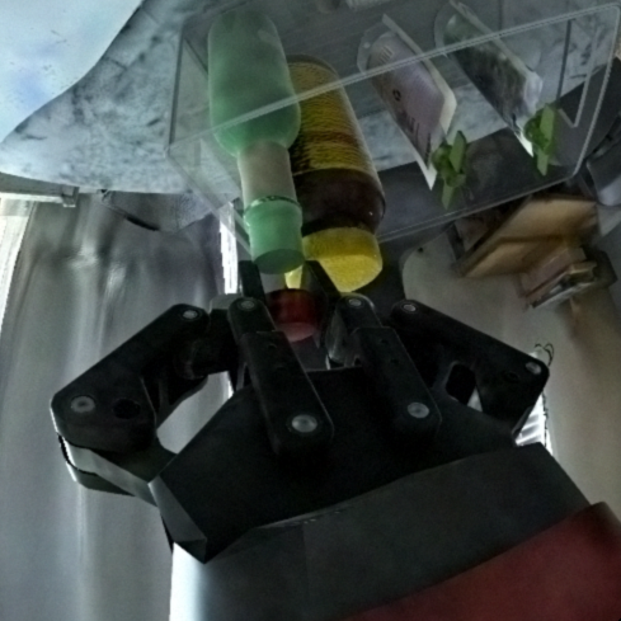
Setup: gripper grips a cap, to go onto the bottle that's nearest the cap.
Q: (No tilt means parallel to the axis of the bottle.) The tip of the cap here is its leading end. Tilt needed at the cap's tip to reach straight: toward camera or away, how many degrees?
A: Toward, 3°

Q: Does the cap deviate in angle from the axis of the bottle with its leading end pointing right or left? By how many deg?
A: 0°

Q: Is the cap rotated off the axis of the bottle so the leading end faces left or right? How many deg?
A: 0°

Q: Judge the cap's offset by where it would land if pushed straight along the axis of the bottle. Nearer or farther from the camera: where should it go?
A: nearer

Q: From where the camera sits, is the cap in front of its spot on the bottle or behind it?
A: behind

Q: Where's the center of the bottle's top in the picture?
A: (278, 262)

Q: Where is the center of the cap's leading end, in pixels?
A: (283, 302)

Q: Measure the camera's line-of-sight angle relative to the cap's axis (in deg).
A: 65°

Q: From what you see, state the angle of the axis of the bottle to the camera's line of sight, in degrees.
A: 62°

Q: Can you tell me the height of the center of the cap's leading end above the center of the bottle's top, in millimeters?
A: 17 mm

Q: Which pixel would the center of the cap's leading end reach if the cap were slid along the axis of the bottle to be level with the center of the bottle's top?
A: (278, 265)

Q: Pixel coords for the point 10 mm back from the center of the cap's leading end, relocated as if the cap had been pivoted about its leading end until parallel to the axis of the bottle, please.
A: (286, 325)
